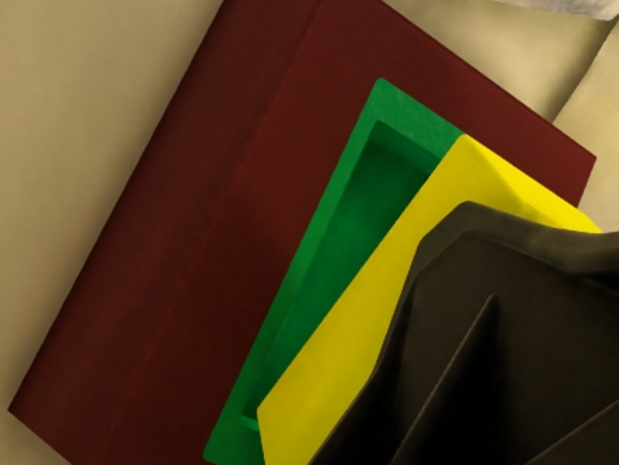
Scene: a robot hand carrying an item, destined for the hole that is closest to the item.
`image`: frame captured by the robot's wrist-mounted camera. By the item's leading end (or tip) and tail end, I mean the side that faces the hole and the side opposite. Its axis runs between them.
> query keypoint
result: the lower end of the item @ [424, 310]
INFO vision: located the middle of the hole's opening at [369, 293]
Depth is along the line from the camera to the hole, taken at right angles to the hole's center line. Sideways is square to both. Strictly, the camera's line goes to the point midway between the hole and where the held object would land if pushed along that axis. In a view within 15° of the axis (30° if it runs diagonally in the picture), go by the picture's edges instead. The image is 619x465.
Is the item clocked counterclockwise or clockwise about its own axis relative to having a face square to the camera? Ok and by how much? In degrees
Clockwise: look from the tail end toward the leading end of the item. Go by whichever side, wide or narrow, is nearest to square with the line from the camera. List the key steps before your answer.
Across its leading end, its midline runs from [324, 445] to [526, 174]
Square to the camera, that would run from [269, 394] to [573, 230]
So it's rolled about 29° counterclockwise
So: 29° counterclockwise
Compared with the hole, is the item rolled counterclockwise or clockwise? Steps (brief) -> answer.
Across its leading end, its midline runs from [324, 445] to [526, 174]
Matched to the hole, that would run from [327, 447] to [523, 171]
So it's rolled about 2° clockwise
So: Clockwise
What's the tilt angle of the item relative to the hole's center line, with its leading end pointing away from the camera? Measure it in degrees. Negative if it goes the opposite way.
17
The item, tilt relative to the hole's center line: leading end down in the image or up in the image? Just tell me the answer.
Up
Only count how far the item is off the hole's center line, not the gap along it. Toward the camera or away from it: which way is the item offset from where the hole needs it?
Toward
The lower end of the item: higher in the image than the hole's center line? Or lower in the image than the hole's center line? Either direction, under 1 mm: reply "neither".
neither
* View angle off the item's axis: 31°
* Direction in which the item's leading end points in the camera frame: [-0.29, -0.26, 0.92]
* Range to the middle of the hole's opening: 21.5 cm
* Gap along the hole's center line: 24.4 mm
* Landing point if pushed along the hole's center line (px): [346, 284]
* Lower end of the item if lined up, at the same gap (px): [449, 320]
